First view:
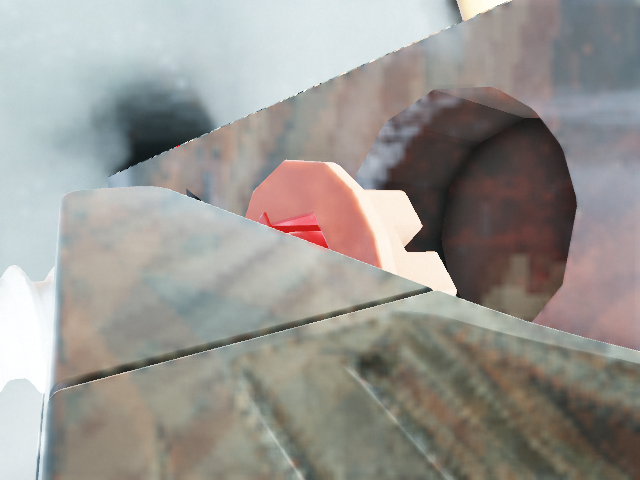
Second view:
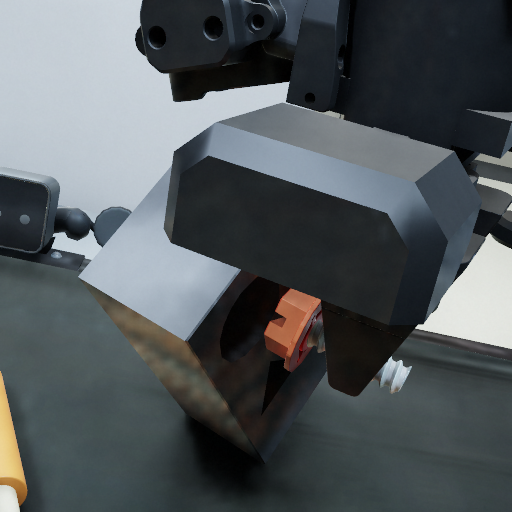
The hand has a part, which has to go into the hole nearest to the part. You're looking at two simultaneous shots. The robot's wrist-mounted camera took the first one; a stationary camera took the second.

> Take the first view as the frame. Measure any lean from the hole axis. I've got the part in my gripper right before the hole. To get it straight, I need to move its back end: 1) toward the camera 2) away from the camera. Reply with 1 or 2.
1
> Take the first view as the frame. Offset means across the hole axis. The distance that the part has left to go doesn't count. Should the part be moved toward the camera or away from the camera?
toward the camera
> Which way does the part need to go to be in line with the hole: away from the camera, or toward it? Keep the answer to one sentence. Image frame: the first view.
It needs to go toward the camera.
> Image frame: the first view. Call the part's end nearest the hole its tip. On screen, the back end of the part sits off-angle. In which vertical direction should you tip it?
Up
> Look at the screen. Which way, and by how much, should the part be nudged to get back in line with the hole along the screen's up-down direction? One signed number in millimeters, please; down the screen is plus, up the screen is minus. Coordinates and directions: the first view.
-9 mm
